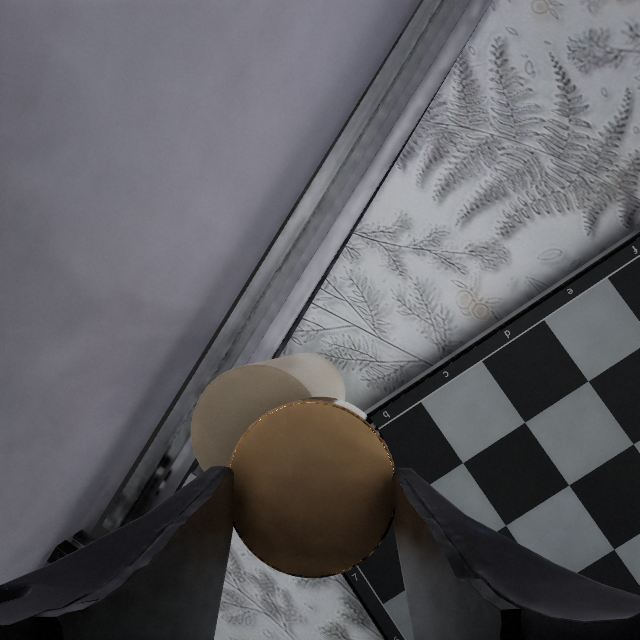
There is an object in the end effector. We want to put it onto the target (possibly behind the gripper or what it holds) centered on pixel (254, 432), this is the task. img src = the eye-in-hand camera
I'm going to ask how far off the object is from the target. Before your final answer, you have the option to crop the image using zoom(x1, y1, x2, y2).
zoom(100, 250, 490, 640)
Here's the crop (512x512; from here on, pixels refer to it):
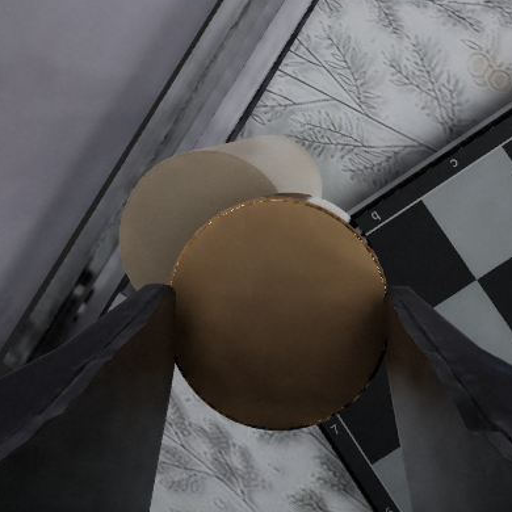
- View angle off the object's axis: 9.1 degrees
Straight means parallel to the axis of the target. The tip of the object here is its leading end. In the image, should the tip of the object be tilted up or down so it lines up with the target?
up
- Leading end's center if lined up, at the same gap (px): [200, 241]
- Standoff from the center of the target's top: 3 mm
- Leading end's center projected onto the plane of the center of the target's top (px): [290, 281]
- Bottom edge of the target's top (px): [203, 328]
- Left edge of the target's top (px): [117, 237]
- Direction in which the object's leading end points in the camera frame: [0.07, 0.11, 0.99]
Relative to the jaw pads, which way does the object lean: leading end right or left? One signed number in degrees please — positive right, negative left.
2.9
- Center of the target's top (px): [203, 239]
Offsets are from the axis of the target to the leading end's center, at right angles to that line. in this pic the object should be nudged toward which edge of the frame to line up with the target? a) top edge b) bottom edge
a
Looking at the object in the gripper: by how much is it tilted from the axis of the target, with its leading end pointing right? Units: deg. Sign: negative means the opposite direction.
-2.0
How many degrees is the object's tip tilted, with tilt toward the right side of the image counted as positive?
-2.0°
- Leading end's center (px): [289, 283]
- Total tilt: 5.2 degrees
